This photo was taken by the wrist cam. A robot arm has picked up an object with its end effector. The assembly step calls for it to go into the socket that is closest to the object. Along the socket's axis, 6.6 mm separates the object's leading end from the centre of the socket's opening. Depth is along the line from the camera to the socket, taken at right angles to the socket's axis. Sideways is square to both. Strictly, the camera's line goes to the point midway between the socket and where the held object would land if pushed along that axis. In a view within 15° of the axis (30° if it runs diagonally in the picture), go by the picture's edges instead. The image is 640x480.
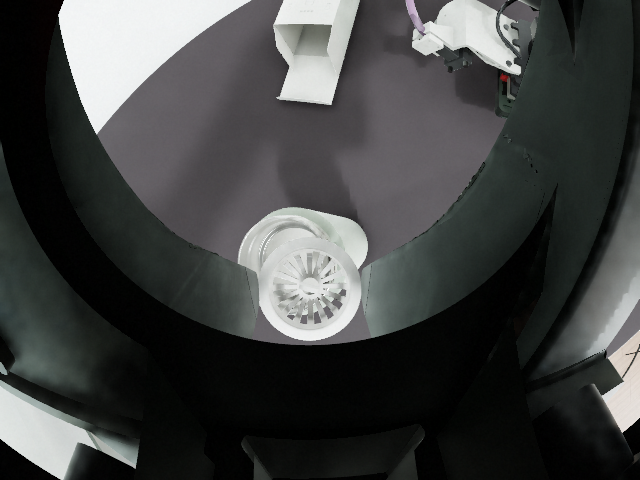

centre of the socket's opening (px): (281, 266)
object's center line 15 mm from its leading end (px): (309, 289)
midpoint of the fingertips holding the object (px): (308, 266)
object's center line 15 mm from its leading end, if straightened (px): (300, 293)
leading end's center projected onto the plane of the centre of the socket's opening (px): (313, 283)
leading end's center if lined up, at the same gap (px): (276, 268)
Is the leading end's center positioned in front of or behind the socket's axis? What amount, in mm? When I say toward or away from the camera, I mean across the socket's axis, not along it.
in front, 11 mm
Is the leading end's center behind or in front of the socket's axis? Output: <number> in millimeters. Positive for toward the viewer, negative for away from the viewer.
11
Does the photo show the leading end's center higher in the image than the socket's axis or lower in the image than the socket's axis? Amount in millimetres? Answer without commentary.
lower, 15 mm
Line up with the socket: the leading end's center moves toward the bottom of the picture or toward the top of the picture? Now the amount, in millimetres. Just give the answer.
up, 15 mm
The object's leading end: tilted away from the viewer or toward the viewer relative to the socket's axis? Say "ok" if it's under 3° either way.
away
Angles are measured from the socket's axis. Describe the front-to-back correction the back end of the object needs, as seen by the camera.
Leaning away from the camera
